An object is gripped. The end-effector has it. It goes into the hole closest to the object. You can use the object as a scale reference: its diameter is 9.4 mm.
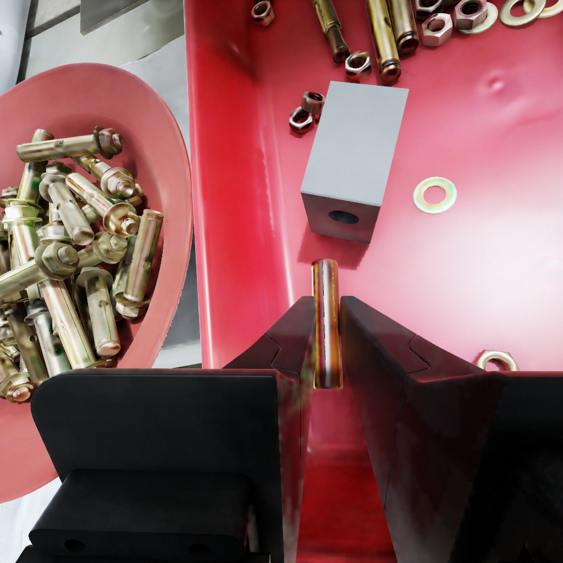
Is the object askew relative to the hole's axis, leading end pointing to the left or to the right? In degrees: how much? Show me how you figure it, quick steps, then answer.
Leading end at x=324, y=263
30 mm back along its center line: x=326, y=348
If it were straight, that would be at x=302, y=345
The difference has a component of 23.4 px to the right
At about 3.01 px/mm, that's 23.4 / 3.01 = 7.8 mm
Its tail end leans asin(7.8 / 30) = 15° that way, so its leading end points to the left
So: 15 deg left
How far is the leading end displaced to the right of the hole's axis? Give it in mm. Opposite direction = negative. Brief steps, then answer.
Leading end at x=324, y=263, hole at x=343, y=217
Gap along the axis ≈ 17.9 mm
Pushed straight in, it lands at x=336, y=216
Its miss has a component of 7.2 px to the left
Scale that way ≈ 2.79 px/mm
Offset = 7.2 / 2.79 = 2.6 mm
So: -2.6
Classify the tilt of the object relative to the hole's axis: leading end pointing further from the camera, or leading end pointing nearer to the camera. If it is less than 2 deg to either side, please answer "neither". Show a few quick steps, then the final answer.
If it were straight, the object would be seen about 77° from end-on
It's seen about 69° from end-on
Its tail end leans 77 - 69 = 8° nearer to the camera, so its leading end points further from the camera
So: further
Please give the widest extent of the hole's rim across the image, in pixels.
32
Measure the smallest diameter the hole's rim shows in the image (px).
12
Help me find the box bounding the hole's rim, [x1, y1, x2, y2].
[328, 210, 359, 223]
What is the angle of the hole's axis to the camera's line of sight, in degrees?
69
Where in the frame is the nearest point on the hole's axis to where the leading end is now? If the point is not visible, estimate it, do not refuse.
x=331, y=264
